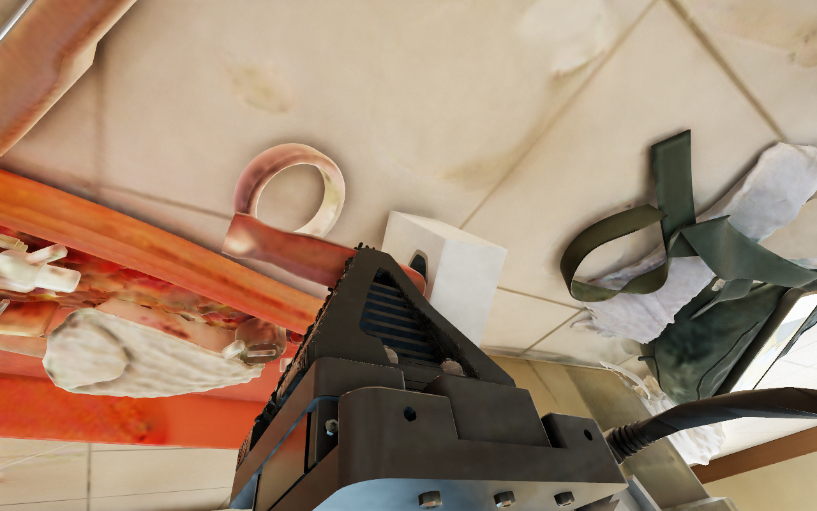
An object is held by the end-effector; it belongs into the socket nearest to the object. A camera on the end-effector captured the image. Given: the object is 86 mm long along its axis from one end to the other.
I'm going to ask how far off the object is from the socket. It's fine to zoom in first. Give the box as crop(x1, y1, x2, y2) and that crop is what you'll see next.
crop(220, 140, 480, 400)
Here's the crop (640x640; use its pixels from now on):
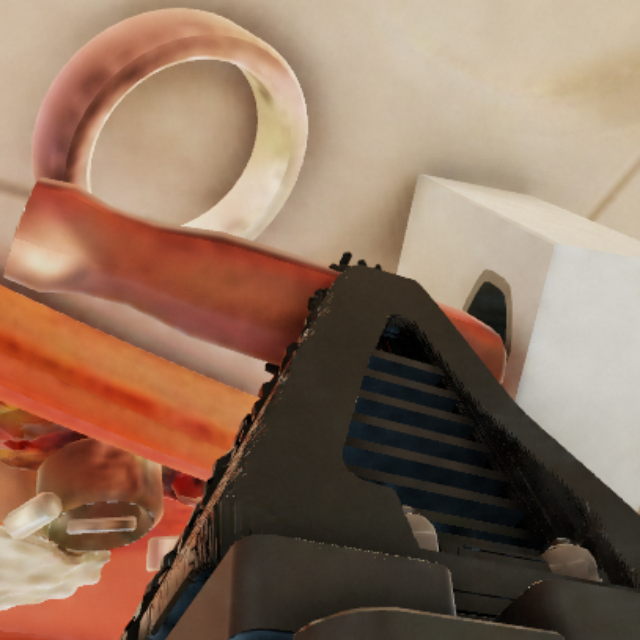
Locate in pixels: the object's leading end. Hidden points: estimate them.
(494, 373)
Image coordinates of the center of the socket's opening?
(483, 331)
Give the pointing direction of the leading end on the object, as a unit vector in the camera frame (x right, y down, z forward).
[0.87, 0.31, 0.39]
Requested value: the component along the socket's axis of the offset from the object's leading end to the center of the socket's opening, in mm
1 mm
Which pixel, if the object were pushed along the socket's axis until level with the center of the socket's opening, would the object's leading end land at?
(500, 374)
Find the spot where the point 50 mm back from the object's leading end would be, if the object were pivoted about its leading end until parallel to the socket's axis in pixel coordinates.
(229, 346)
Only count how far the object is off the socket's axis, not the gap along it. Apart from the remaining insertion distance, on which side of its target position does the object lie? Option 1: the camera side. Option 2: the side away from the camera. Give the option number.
1
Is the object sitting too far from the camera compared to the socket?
No
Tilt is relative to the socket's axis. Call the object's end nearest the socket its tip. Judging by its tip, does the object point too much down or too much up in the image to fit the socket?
down
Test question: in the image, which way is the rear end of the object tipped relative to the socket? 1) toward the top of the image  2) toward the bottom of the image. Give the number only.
1
